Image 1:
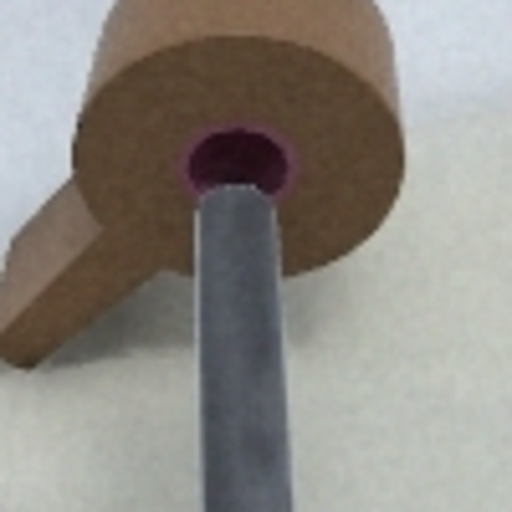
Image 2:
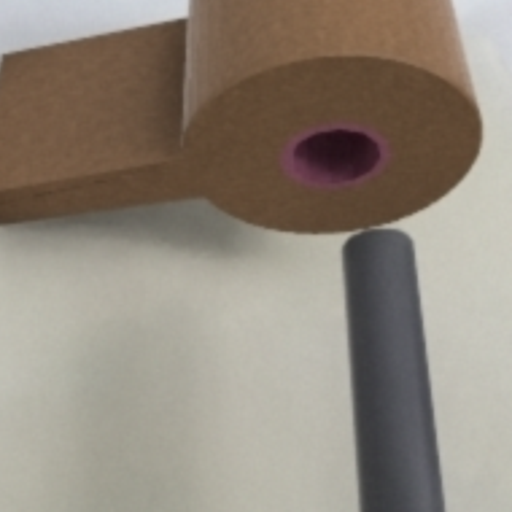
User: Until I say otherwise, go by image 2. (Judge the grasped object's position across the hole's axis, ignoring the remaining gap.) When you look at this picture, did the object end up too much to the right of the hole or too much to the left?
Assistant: right

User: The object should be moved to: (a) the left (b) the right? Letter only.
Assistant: a

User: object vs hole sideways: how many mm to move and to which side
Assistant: 5.2 mm, left

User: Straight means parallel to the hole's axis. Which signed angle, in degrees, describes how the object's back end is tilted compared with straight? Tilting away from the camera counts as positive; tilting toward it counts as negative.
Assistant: +7°

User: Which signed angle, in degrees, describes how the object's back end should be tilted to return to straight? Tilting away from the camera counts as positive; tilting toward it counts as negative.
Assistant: -7°

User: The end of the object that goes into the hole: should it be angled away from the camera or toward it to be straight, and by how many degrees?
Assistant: Away from the camera, 7°

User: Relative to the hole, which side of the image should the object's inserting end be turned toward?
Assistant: Left

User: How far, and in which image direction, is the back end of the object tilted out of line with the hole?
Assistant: 2° to the left

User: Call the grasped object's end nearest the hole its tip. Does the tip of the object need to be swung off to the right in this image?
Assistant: No.

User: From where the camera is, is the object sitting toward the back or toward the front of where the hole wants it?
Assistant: front

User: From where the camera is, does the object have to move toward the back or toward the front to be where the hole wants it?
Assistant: back
